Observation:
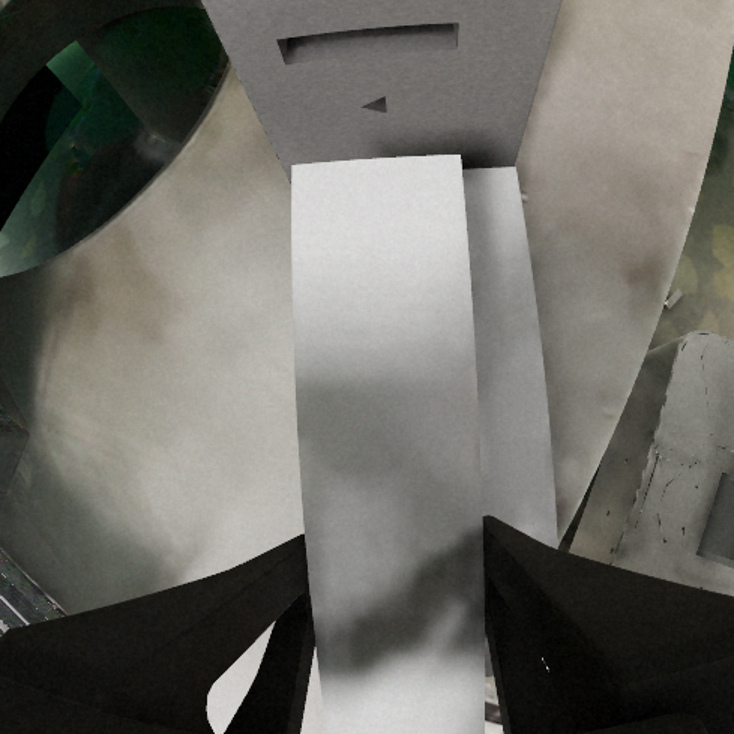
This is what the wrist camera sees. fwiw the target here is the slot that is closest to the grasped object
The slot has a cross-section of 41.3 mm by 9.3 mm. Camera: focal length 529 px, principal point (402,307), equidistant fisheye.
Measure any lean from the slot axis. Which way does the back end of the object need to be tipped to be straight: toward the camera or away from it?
The back end needs to be tipped toward the camera.

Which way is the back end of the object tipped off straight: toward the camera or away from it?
The back end is tipped away from the camera.

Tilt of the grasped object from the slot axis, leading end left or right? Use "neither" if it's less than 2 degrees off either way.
neither

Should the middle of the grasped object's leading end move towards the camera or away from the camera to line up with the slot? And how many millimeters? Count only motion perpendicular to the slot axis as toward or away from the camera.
Towards, 7.2 mm

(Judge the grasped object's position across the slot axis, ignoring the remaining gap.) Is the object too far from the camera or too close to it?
Too far from the camera, by 7.2 mm.

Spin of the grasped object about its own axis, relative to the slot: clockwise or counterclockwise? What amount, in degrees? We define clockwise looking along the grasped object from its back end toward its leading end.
Clockwise, 1 degree

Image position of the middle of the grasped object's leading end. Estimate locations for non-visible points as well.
(376,162)

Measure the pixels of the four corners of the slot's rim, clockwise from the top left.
(276,39), (459,22), (457,49), (285,65)

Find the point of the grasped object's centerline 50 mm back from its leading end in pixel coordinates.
(386,399)

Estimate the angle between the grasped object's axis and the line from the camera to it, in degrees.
67 degrees

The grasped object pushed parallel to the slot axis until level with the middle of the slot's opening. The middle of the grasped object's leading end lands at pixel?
(371,62)
